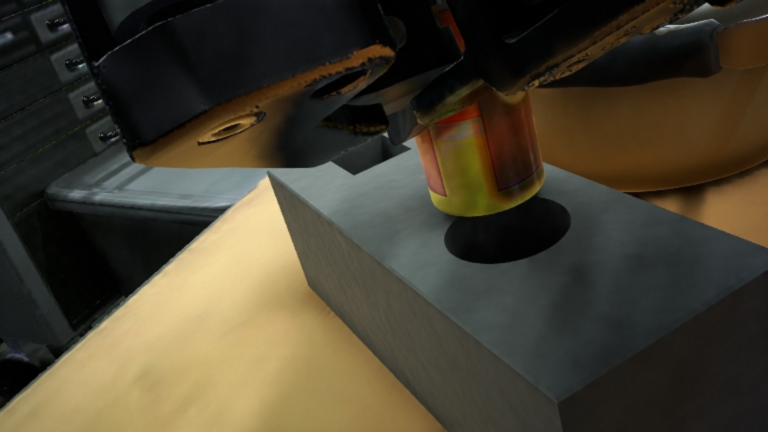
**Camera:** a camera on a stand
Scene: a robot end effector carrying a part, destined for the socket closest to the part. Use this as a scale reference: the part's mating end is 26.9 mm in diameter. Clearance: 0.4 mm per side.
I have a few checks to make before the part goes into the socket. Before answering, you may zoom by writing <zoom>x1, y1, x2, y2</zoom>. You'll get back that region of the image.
<zoom>270, 0, 700, 430</zoom>
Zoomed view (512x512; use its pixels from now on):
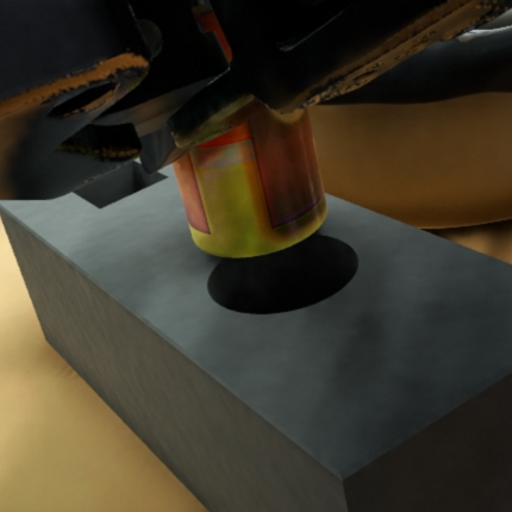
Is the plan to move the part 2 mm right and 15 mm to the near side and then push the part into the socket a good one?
Yes. It's already straight, so go ahead.
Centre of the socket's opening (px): (281, 271)
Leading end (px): (259, 225)
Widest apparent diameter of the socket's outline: 153 px
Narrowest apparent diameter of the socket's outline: 75 px
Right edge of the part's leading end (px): (327, 209)
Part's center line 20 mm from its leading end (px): (237, 131)
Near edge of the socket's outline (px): (290, 311)
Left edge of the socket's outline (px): (207, 286)
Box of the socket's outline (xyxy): [207, 233, 358, 314]
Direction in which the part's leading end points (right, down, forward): [0.27, 0.86, 0.44]
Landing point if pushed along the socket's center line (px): (262, 236)
